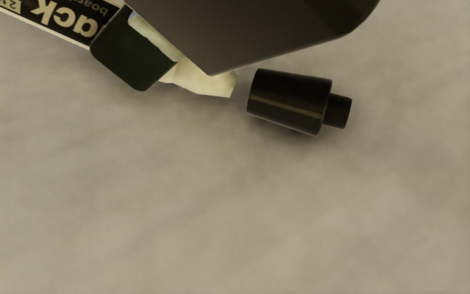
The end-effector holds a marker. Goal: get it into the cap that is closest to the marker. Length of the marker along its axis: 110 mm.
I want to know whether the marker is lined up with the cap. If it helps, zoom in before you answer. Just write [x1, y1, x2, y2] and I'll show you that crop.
[160, 30, 300, 170]
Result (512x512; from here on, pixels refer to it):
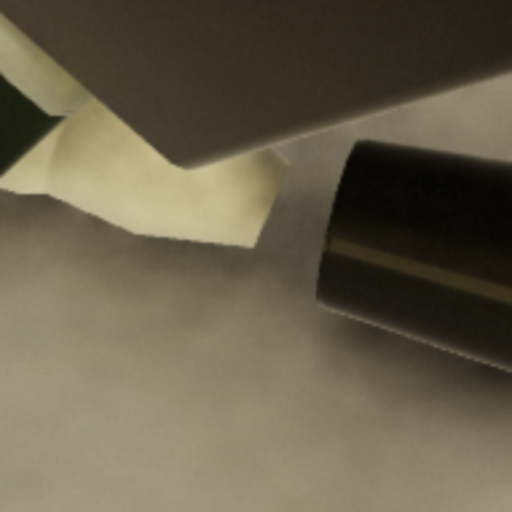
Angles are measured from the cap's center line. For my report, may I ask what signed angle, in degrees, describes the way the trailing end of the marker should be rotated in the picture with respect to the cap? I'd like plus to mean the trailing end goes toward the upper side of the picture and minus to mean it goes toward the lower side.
-11°
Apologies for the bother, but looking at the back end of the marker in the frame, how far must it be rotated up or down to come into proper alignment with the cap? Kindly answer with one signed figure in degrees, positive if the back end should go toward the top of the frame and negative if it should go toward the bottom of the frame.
-11°
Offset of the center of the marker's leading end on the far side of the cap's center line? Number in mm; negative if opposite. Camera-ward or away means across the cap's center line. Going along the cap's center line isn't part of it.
2.5
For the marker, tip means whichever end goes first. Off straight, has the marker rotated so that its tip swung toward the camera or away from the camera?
Away from the camera
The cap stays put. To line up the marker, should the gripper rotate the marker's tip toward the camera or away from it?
Rotate the tip 9° toward the camera.
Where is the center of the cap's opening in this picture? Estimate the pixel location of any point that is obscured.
[343, 223]
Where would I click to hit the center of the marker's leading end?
[271, 205]
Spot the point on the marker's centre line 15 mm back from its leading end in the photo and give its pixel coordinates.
[116, 134]
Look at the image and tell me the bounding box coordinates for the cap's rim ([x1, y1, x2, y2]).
[320, 141, 365, 303]
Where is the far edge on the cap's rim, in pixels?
[352, 225]
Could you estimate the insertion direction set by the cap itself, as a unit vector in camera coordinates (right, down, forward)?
[0.96, 0.25, -0.13]
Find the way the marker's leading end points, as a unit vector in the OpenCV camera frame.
[0.91, 0.41, 0.05]
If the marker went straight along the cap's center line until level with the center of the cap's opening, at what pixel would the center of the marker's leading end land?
[346, 224]
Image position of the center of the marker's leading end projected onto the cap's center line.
[267, 204]
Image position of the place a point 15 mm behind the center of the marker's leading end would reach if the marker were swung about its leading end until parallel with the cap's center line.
[110, 165]
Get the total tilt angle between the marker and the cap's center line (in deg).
14°
